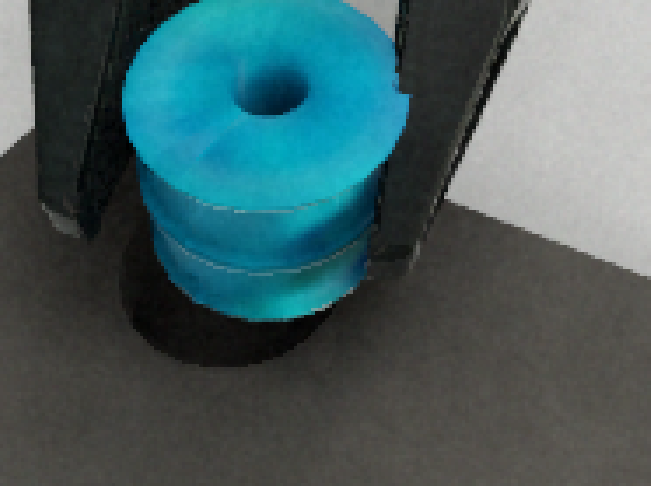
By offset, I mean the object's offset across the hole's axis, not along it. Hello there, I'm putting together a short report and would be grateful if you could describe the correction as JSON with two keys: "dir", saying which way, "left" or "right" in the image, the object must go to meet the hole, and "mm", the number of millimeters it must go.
{"dir": "left", "mm": 3.5}
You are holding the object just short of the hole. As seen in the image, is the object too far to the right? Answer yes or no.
Yes
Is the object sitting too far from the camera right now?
No
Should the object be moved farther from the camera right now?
Yes
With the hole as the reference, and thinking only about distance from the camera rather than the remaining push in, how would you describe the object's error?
Closer to the camera than the target
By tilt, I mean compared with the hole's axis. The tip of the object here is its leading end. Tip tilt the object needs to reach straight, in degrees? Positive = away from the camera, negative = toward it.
-8°
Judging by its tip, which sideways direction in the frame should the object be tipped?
Left
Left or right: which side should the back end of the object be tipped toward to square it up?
Right
